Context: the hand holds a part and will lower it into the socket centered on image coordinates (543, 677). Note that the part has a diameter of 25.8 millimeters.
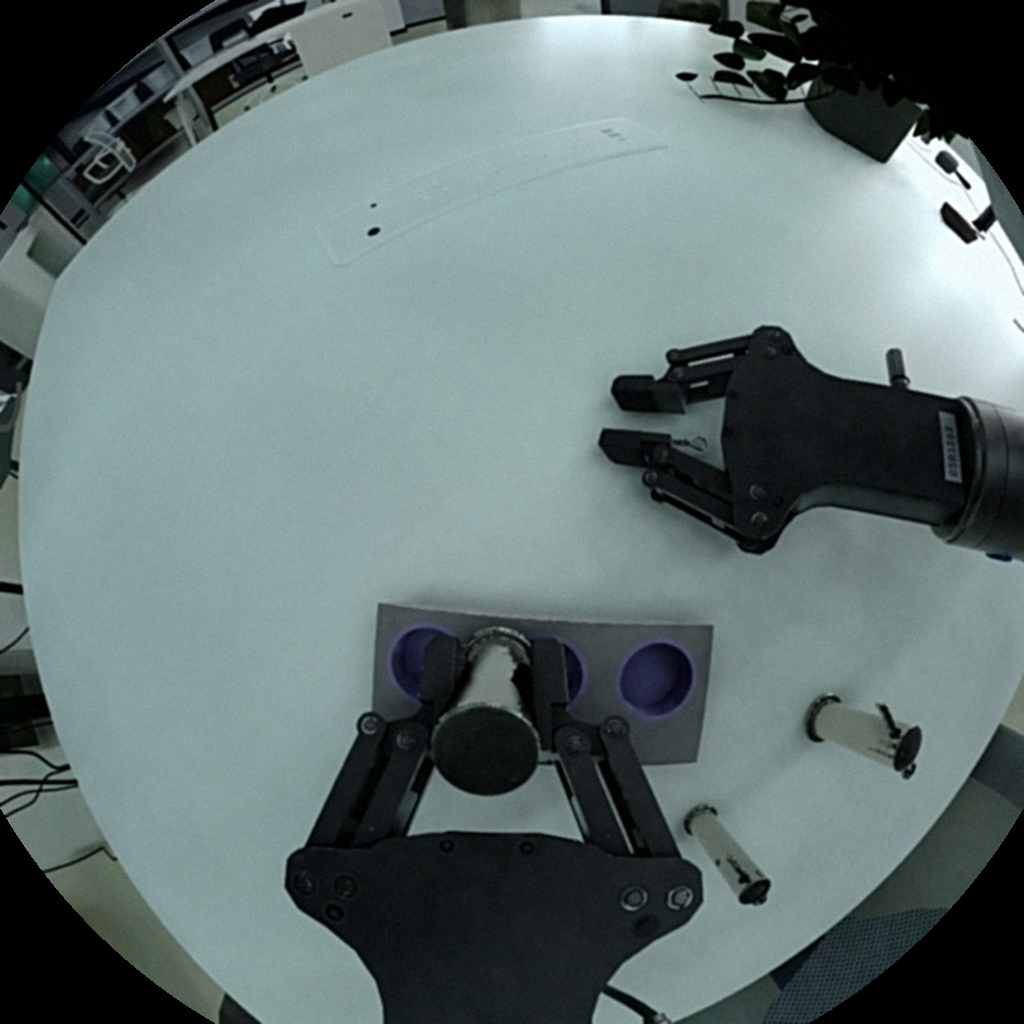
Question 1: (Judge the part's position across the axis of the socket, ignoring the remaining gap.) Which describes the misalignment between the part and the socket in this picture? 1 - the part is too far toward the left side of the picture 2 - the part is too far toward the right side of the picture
1
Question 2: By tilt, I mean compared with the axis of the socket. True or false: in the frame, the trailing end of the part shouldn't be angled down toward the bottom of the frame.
True
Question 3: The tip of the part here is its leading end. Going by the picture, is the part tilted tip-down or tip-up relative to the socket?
tip-up
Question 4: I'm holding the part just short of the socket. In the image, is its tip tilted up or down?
Up
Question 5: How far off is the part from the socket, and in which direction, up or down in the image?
5.5 mm up
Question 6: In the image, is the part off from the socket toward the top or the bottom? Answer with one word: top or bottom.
top
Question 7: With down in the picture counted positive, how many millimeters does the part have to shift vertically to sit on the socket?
5.5 mm
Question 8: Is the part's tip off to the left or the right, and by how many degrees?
The left, 3°
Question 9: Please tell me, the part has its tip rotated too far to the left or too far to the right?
Too far to the left.
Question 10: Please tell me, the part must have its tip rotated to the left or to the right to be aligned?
To the right.
